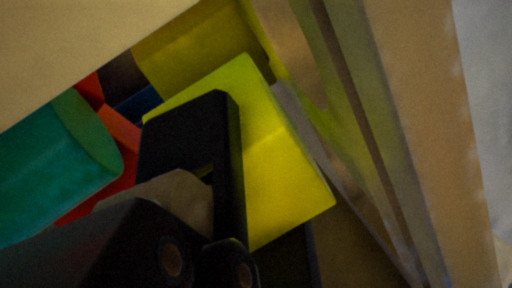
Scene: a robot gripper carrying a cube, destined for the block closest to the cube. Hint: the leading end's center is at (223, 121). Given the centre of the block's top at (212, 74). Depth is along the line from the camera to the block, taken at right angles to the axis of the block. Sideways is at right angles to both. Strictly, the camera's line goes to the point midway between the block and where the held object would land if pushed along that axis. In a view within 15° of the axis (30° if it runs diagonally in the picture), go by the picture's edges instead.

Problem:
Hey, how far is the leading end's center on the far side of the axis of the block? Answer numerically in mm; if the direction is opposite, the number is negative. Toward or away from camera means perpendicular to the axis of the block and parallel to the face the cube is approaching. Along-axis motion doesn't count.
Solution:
5.6
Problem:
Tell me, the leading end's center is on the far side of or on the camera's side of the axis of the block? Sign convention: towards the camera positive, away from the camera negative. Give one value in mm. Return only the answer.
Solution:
-5.6
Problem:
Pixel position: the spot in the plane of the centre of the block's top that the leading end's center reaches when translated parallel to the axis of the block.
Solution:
(208, 97)
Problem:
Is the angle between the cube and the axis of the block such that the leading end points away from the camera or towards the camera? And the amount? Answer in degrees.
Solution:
1 deg towards
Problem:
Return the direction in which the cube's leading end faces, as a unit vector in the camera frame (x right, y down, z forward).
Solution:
[-0.27, -0.64, 0.72]
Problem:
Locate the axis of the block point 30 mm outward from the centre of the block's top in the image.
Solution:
(254, 139)
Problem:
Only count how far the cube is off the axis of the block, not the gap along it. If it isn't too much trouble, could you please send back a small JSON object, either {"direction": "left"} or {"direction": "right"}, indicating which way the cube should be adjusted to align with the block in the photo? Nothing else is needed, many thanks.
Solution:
{"direction": "right"}
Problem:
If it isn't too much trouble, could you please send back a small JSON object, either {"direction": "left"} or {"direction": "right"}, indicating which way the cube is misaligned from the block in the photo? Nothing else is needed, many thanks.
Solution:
{"direction": "left"}
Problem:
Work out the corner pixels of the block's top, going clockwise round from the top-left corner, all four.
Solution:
(135, 65), (236, 0), (279, 82), (192, 138)
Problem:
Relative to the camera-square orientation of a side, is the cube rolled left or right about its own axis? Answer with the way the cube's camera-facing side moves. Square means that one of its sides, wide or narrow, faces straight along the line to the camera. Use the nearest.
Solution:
left
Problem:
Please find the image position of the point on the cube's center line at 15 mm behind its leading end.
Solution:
(237, 160)
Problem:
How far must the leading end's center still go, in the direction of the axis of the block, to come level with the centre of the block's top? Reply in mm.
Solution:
11.9 mm
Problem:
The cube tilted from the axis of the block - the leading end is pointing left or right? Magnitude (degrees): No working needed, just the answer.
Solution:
7 deg right
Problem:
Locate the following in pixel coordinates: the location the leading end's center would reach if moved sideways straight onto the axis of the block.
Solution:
(227, 97)
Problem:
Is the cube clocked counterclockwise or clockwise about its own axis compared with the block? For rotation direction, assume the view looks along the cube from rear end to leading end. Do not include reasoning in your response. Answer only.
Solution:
counterclockwise
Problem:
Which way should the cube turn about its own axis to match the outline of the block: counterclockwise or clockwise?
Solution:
clockwise
